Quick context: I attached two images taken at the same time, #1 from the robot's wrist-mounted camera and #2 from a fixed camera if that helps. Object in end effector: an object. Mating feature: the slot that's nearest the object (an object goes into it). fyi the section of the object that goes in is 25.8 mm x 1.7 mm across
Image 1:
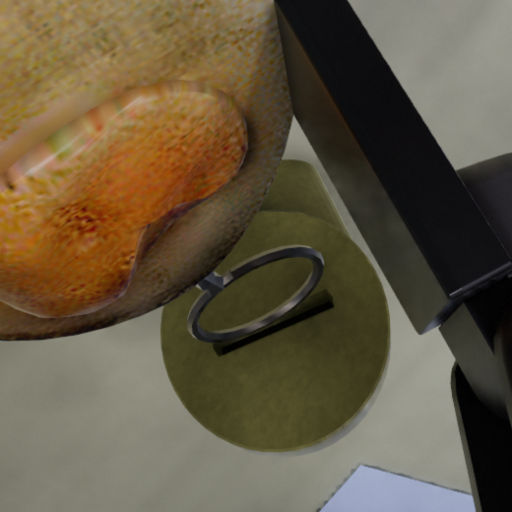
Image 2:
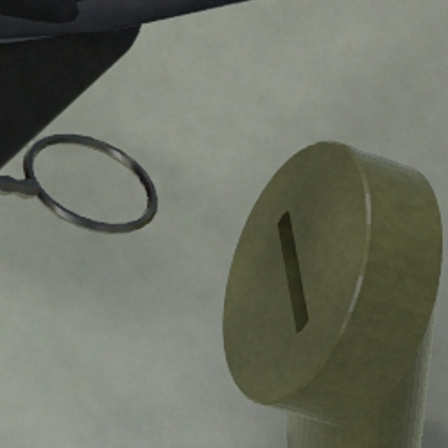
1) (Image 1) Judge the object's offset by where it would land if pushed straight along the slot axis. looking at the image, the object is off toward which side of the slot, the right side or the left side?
the right side
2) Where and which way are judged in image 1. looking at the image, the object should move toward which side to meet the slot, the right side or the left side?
the left side
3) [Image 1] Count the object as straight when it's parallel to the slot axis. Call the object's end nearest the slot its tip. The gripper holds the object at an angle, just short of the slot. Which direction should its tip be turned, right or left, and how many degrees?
Left, 4 degrees
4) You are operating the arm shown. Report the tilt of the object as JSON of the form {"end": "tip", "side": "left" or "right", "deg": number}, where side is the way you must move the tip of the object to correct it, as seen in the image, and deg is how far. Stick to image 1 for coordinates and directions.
{"end": "tip", "side": "left", "deg": 4}
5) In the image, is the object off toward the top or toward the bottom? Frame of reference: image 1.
Bottom
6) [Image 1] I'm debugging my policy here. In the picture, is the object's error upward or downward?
Downward
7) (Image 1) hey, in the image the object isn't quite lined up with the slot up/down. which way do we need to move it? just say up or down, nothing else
up
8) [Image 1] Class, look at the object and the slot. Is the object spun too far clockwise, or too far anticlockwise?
anticlockwise
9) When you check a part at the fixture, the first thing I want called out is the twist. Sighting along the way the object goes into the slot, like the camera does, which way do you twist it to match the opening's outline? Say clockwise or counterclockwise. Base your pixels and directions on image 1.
clockwise
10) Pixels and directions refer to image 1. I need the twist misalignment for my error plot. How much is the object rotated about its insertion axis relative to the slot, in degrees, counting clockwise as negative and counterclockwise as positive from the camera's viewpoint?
6°
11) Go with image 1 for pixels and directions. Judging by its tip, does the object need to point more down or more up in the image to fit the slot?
up
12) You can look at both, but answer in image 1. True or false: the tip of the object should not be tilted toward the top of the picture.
False
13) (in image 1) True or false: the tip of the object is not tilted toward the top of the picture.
True
